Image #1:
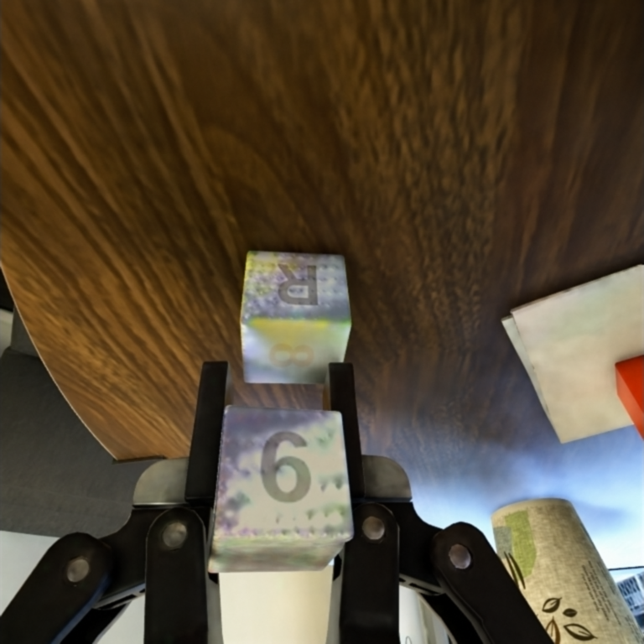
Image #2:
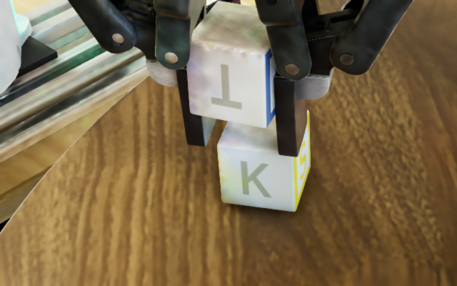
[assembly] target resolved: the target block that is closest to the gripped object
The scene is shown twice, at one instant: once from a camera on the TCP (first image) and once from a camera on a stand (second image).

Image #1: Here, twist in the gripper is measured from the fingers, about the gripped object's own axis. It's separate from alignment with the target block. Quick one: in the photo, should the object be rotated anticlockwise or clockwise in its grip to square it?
It should be rotated anticlockwise in its grip.
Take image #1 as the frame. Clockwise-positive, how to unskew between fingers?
-9°
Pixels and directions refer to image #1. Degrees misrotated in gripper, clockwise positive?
+9°
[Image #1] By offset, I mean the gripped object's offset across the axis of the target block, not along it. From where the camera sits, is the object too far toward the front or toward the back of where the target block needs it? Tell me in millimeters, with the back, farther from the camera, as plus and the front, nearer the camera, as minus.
+10.4 mm
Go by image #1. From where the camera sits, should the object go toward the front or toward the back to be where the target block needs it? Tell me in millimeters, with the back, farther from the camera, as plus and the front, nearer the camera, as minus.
-10.4 mm
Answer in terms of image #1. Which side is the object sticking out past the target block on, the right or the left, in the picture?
left
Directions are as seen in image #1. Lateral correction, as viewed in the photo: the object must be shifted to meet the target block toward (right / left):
Right
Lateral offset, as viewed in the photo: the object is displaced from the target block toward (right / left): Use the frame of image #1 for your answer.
Left
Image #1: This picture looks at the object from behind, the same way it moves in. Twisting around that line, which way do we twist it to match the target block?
Counterclockwise.
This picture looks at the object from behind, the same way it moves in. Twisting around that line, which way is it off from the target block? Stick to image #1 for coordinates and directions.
Clockwise.
